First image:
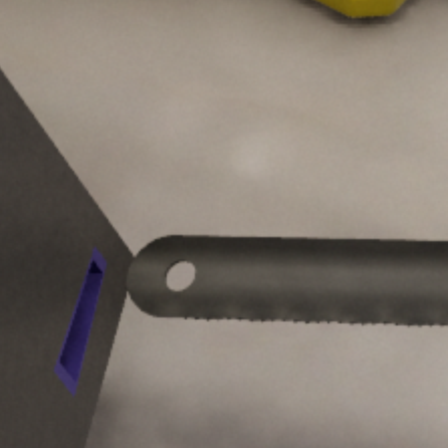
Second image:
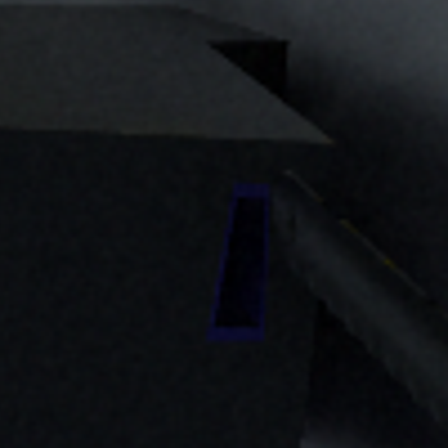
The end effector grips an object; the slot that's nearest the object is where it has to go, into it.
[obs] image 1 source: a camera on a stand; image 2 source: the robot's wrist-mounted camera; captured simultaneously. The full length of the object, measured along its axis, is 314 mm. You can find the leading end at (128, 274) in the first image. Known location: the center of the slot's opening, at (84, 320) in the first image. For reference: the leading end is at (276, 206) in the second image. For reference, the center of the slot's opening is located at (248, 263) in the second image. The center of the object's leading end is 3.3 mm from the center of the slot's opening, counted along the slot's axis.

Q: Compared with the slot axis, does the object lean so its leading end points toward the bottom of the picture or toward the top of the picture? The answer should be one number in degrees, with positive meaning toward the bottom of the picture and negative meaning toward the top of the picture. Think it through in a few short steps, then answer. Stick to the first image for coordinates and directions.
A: Leading end at (128, 274)
30 mm back along its center line: (363, 280)
If it were straight, that would be at (364, 278)
The difference has a component of 2.1 px toward the bottom of the picture
At about 8.72 px/mm, that's 2.1 / 8.72 = 0.2 mm
Its back end leans asin(0.2 / 30) = 0° that way
Answer: 0
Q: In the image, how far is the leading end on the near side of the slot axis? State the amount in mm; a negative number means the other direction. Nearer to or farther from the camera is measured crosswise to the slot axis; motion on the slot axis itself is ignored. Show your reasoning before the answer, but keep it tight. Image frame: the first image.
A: The first image: leading end at (128, 274), slot at (84, 320)
The second image: leading end at (276, 206), slot at (248, 263)
Let g be the gap along the axis, d the offset away from the first image's camera, and s the offset downward in the first image
s ≈ -5.5 mm
In the first image it looks 5.1 mm out along the axis: 0.89 g + 0.45 d = 5.1
In the second image it looks 6.2 mm across the axis (right is positive): 0.96 d - 0.28 s = 6.2
Solving: g = 3.3 mm, d = 4.9 mm
Answer: -4.9
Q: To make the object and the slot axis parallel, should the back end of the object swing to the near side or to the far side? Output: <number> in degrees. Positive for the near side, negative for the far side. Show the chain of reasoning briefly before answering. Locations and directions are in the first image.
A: If it were straight, the object would be seen about 64° from end-on
It's seen about 64° from end-on
Its back end leans 64 - 64 = 0°
Answer: 0
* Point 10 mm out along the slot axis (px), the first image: (161, 322)
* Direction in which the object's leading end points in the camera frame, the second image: [-0.46, -0.25, 0.85]
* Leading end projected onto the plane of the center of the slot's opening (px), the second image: (268, 198)
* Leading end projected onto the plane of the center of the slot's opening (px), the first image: (103, 274)
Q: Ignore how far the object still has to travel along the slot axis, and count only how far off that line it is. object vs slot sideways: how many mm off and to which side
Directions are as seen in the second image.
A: 2.6 mm, right
